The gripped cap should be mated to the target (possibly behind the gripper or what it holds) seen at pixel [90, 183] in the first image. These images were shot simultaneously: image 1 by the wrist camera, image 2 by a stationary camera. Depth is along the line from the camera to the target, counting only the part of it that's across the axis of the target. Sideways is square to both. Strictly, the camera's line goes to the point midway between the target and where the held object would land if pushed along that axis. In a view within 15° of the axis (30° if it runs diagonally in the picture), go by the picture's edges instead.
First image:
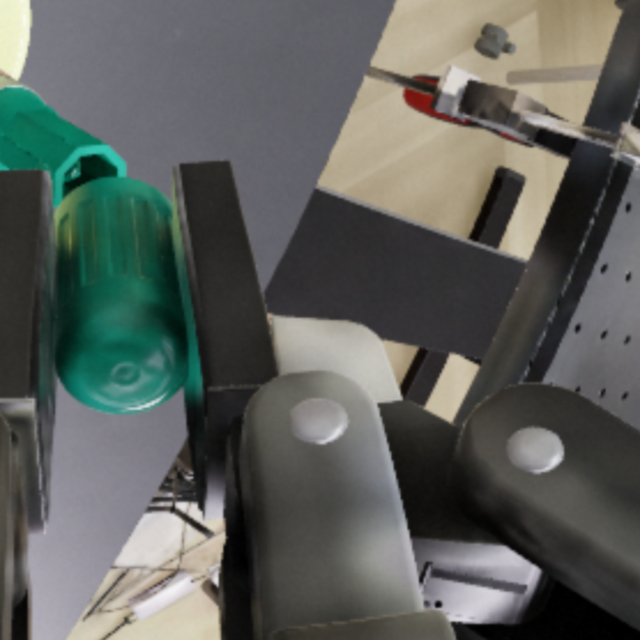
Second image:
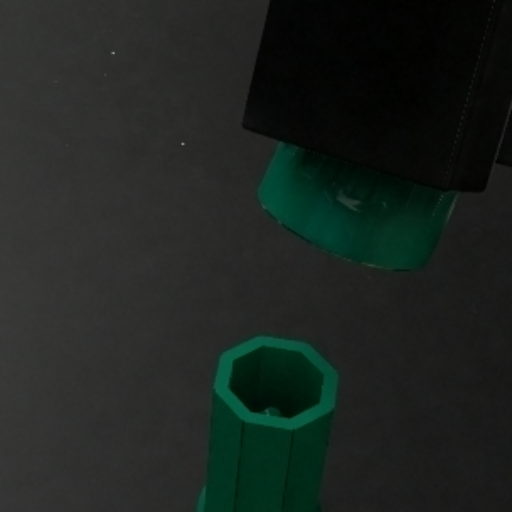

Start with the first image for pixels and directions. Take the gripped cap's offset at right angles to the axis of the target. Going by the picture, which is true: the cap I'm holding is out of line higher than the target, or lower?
lower
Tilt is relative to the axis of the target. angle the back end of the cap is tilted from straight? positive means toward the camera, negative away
+19°
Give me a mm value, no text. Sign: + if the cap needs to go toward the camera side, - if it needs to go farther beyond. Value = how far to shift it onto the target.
-4.6
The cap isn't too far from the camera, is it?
No, it isn't.
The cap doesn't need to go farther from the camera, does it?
Yes, it does.
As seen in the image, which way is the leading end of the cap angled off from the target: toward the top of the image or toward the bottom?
top
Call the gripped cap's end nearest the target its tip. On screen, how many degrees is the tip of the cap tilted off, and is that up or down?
20°, up
